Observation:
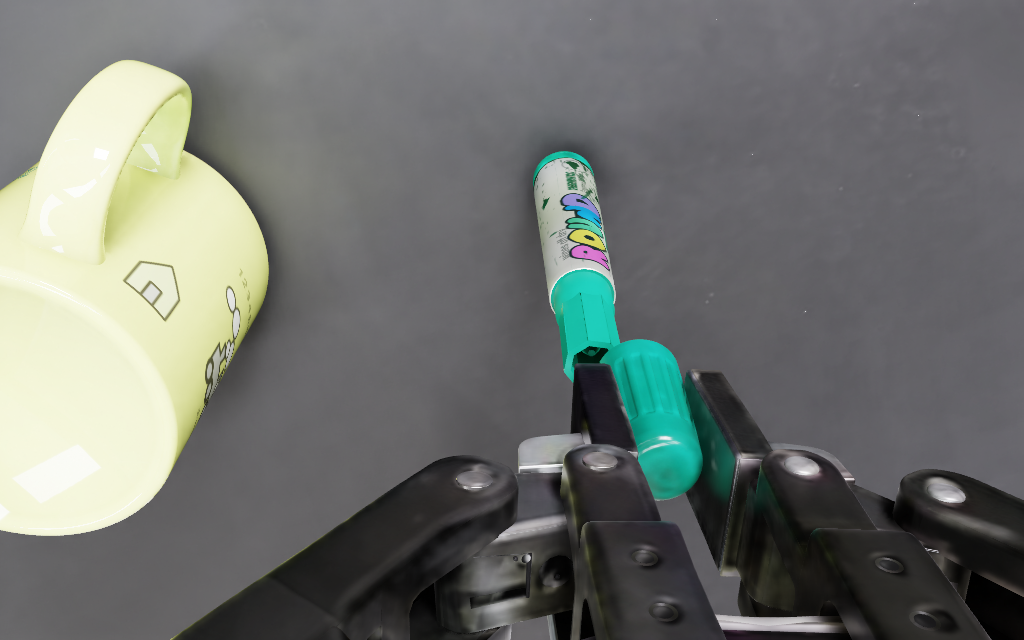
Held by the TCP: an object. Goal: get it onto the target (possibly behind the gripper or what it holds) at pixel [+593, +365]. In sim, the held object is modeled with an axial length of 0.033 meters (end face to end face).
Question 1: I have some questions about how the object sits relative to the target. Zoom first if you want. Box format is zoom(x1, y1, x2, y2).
zoom(480, 290, 750, 560)
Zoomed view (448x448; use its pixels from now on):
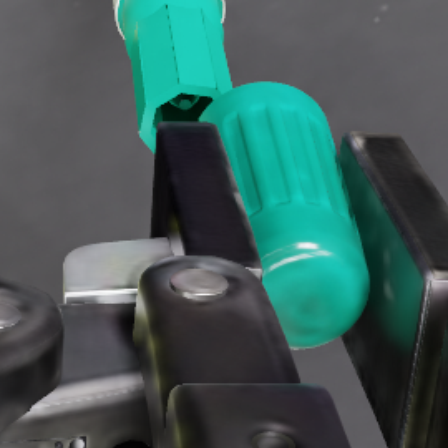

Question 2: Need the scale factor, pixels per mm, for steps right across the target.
7.7

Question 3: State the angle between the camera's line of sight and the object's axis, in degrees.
32

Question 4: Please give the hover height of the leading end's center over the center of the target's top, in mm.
7

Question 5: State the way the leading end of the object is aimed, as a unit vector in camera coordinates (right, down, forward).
[0.00, -0.45, 0.89]

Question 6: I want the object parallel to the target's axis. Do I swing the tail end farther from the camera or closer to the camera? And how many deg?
3 degrees farther

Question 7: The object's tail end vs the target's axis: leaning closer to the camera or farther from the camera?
Closer

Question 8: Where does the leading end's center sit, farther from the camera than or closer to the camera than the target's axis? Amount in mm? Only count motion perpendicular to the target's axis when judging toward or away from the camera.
0 mm

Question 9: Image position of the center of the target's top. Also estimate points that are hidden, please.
(188, 125)

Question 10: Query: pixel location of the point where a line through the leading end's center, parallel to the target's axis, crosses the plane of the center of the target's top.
(251, 110)

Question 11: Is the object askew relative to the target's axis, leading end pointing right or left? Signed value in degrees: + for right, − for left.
0

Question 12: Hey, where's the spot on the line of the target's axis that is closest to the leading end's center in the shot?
(193, 157)

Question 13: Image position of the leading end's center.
(259, 142)

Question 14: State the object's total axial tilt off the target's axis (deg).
3
